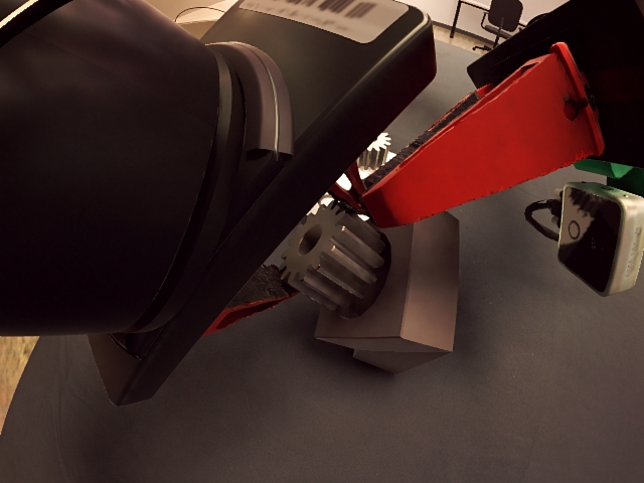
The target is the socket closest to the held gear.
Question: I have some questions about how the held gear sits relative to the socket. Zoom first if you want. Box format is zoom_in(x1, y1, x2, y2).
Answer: zoom_in(260, 200, 430, 370)
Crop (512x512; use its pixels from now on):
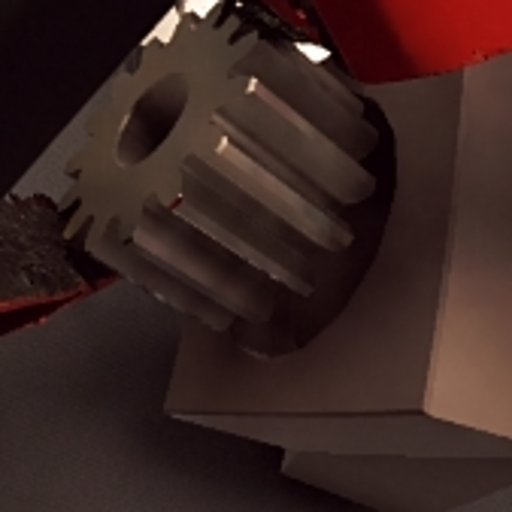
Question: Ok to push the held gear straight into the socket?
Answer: No. Swing the held gear's back end 10 degrees toward the bottom of the picture and 7 degrees away from the viewer, pivoting on its leading end. Then push it straight in.
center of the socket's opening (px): (299,221)
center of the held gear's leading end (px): (271,206)
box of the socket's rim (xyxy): [221, 93, 396, 356]
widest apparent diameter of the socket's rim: 283 px
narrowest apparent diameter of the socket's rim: 146 px
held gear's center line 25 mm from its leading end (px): (151,119)
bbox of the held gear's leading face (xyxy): [177, 92, 380, 330]
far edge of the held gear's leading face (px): (209,176)
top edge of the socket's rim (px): (355,91)
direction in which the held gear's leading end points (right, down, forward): [0.72, 0.53, 0.45]
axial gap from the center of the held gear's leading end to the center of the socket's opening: 6.0 mm
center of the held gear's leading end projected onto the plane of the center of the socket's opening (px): (301,219)
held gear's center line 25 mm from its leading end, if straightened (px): (129,143)
